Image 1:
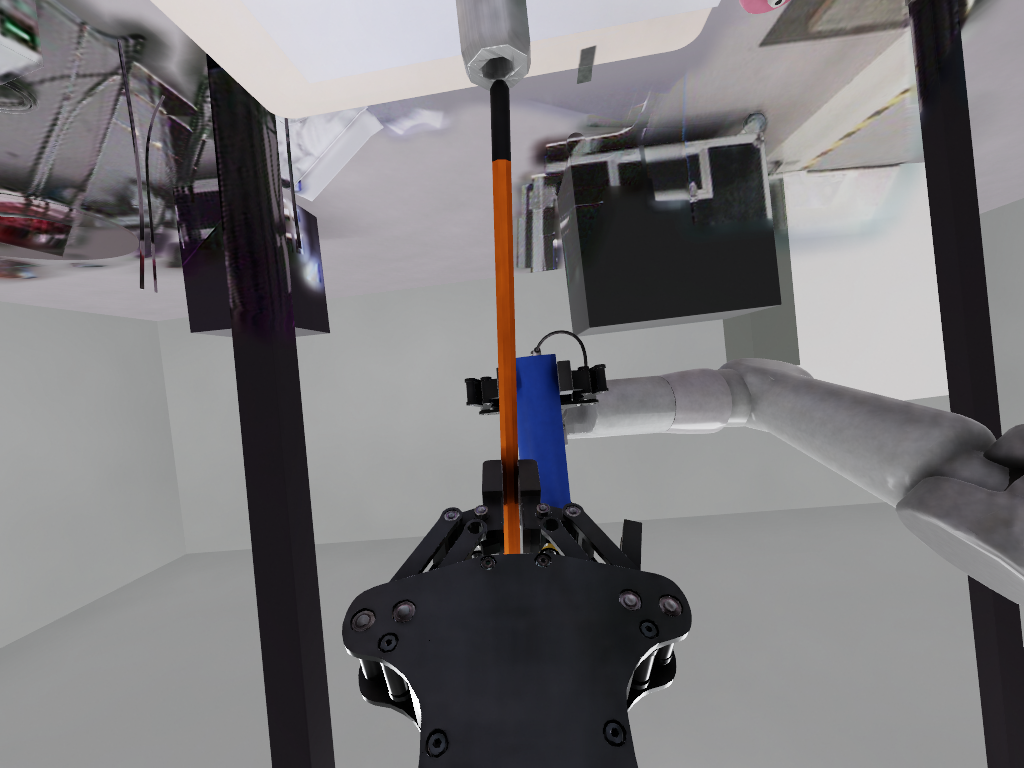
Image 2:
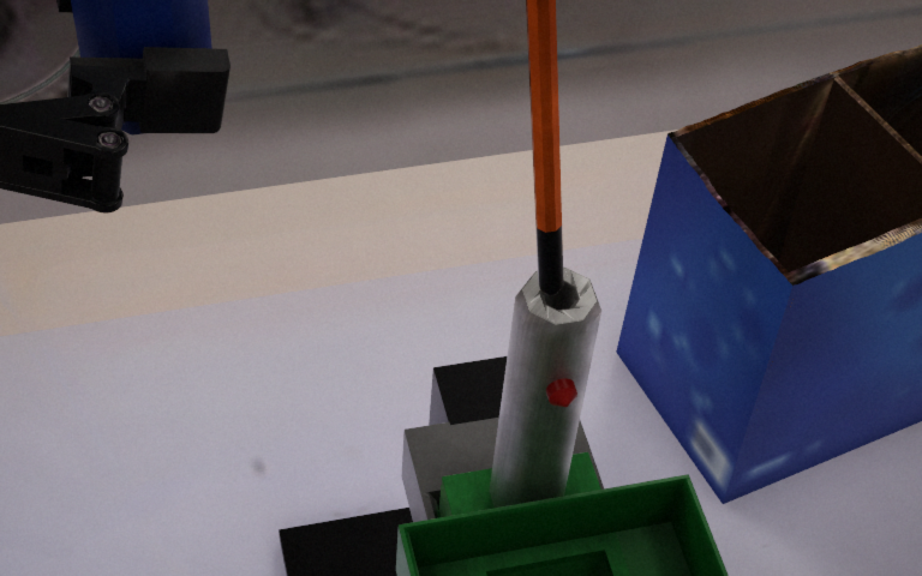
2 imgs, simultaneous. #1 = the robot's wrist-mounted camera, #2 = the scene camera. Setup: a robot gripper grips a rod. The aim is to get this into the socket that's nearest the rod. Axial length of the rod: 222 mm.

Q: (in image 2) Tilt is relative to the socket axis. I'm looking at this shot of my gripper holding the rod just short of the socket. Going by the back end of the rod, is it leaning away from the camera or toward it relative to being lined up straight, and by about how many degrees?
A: Away from the camera, 2°
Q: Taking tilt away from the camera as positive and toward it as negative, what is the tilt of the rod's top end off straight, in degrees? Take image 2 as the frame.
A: +2°
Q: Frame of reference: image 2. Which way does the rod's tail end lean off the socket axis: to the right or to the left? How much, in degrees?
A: 8° left
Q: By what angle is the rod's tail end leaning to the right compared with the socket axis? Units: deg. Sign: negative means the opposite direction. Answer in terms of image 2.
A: -8
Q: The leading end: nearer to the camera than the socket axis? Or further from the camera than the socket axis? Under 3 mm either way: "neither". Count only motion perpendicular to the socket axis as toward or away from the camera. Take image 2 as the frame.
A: neither
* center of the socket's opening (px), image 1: (498, 69)
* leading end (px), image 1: (499, 82)
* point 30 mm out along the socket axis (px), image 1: (507, 154)
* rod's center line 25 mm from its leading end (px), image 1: (501, 155)
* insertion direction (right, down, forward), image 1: [-0.11, -0.99, -0.02]
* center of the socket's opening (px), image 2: (559, 294)
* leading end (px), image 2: (551, 290)
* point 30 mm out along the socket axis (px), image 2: (571, 226)
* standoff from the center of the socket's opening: 0.002 m
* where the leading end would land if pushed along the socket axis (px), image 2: (550, 295)
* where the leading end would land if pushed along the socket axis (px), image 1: (498, 75)
